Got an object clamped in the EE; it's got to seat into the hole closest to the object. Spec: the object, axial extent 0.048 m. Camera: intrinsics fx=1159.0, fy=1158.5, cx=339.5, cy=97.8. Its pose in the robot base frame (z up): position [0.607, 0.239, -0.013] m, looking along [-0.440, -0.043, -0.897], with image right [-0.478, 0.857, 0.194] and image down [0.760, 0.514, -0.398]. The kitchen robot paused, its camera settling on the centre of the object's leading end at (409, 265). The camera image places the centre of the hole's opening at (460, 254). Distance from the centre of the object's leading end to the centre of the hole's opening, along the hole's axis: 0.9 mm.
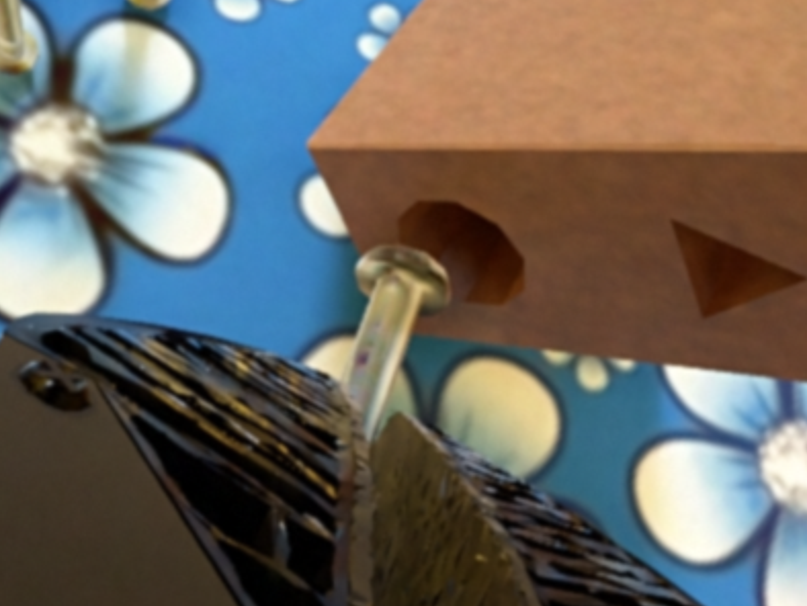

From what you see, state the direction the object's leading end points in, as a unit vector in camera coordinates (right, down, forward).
[0.32, -0.70, 0.64]

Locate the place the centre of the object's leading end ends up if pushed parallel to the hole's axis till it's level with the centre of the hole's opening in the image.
(412, 260)

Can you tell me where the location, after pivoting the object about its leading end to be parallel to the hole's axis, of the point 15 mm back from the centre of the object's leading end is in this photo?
(349, 357)

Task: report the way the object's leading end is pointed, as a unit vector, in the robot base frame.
[-0.97, -0.11, -0.23]

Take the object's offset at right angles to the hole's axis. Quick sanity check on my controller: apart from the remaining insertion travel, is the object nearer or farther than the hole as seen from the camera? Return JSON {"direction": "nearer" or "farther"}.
{"direction": "farther"}

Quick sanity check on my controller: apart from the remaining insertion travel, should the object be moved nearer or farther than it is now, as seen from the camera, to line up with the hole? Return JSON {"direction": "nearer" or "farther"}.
{"direction": "nearer"}

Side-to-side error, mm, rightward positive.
-4.3 mm

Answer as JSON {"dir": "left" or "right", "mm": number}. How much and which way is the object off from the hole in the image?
{"dir": "left", "mm": 4.3}

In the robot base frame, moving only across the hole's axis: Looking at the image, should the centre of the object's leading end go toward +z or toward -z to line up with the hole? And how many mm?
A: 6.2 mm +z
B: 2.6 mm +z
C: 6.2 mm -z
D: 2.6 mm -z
A

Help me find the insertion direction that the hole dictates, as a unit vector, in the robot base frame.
[-0.96, 0.08, -0.25]
